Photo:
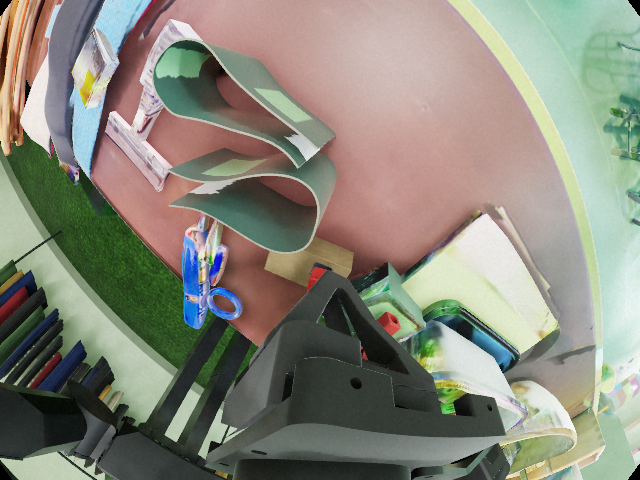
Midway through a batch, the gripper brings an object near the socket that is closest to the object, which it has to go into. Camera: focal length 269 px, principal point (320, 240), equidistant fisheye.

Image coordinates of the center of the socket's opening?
(321, 272)
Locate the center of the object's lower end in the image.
(321, 275)
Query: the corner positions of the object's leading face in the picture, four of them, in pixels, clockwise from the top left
(313, 265), (332, 270), (328, 285), (310, 280)
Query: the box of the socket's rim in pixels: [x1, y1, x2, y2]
[309, 261, 333, 283]
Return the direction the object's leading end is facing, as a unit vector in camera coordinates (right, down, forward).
[0.17, -0.45, 0.88]
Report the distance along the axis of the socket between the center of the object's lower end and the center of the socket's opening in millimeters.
8.0 mm
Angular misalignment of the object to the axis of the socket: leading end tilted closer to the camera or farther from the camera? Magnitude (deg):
farther, 1°
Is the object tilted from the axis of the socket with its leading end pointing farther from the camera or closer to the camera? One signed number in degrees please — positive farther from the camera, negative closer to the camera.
1
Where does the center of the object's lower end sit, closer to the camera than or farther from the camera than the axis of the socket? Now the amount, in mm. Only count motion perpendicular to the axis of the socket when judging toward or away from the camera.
closer, 3.9 mm
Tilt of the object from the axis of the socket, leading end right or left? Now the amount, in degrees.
0°
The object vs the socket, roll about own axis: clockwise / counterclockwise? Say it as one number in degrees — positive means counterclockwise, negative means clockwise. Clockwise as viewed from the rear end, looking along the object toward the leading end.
10
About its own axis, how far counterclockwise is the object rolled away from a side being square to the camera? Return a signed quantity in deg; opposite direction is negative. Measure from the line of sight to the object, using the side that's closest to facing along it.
3
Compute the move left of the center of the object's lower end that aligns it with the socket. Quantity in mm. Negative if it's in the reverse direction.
0.4
